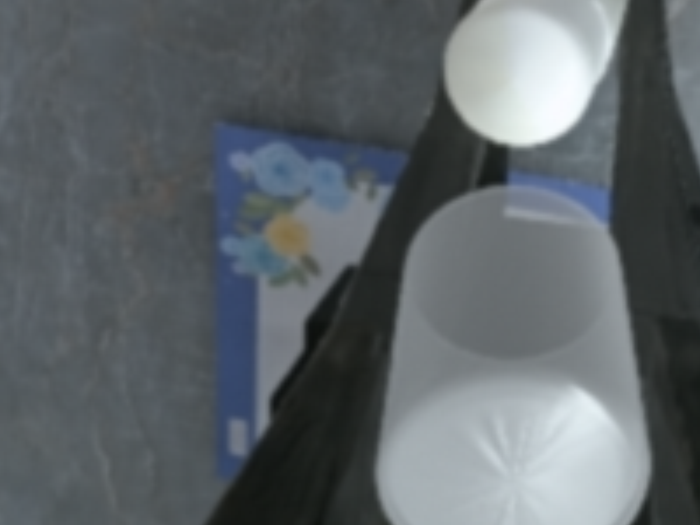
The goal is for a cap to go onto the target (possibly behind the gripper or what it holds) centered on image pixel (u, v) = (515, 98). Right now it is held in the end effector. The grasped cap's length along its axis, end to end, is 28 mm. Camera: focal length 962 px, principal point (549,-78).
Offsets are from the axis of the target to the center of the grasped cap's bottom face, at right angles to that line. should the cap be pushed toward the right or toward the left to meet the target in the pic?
toward the left

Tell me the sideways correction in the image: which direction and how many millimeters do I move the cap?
Left, 7 mm

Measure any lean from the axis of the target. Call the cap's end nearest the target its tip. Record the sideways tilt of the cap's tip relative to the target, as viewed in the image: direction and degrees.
Left, 11°

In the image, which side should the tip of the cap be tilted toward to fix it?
Right

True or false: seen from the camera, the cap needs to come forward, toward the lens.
True

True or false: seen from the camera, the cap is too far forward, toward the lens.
False

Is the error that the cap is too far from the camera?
Yes
